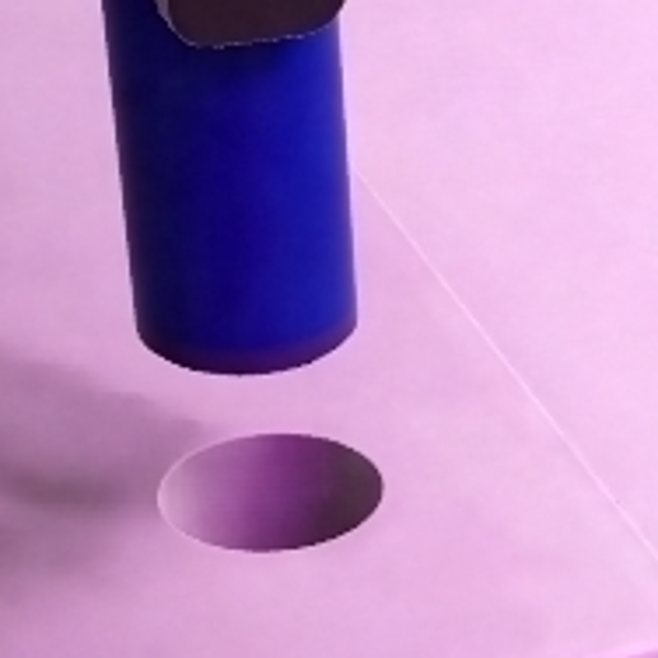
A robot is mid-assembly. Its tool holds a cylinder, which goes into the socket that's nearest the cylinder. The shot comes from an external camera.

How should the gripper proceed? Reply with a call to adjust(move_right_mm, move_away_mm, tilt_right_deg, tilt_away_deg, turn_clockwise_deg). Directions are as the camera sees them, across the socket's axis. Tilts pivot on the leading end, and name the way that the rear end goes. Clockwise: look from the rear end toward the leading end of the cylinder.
adjust(0.9, 3.4, 0, 0, 0)
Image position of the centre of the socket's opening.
[271, 489]
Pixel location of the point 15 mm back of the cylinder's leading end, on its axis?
[234, 142]
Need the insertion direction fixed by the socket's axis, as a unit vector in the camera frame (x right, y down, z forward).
[-0.08, 0.83, 0.55]
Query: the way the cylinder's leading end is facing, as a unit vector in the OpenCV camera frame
[-0.07, 0.83, 0.55]
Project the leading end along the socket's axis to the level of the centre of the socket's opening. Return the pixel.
[260, 514]
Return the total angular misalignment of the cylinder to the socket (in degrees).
0
